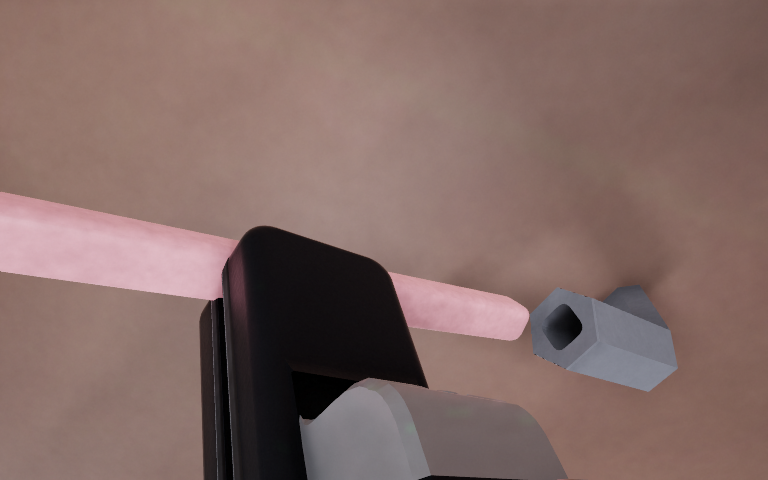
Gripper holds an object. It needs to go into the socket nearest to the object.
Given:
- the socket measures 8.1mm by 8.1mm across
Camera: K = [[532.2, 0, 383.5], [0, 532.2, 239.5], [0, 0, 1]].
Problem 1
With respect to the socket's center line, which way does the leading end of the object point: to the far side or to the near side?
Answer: Far side
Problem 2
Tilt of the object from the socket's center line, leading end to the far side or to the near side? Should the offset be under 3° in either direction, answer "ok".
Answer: Far side
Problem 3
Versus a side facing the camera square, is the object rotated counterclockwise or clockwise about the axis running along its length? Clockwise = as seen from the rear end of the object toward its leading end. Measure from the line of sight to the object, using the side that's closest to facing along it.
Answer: Clockwise
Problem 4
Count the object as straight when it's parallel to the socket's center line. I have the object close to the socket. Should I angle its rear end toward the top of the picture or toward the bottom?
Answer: Top
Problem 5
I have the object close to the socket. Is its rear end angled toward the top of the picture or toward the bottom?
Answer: Bottom
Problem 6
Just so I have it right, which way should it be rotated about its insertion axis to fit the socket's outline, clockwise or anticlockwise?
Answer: Clockwise
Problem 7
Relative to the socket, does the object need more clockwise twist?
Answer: Yes.
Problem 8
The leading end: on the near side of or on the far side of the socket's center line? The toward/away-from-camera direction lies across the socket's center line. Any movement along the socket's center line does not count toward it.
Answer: Far side
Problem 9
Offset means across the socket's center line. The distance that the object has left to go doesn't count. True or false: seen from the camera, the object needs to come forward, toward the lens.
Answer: True
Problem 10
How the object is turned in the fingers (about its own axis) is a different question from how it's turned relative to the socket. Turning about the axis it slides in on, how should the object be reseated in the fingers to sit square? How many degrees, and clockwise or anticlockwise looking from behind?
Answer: 23 degrees clockwise
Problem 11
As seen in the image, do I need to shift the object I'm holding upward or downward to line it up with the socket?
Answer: upward
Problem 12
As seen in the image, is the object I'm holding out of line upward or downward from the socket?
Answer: downward
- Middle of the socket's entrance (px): (561, 326)
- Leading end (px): (515, 319)
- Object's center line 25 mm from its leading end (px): (429, 304)
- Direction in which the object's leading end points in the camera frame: [0.75, 0.20, 0.63]
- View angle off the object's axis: 35°
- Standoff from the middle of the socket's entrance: 10.7 mm
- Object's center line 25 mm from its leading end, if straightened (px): (424, 289)
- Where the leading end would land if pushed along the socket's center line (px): (547, 330)
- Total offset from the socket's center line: 3.3 mm
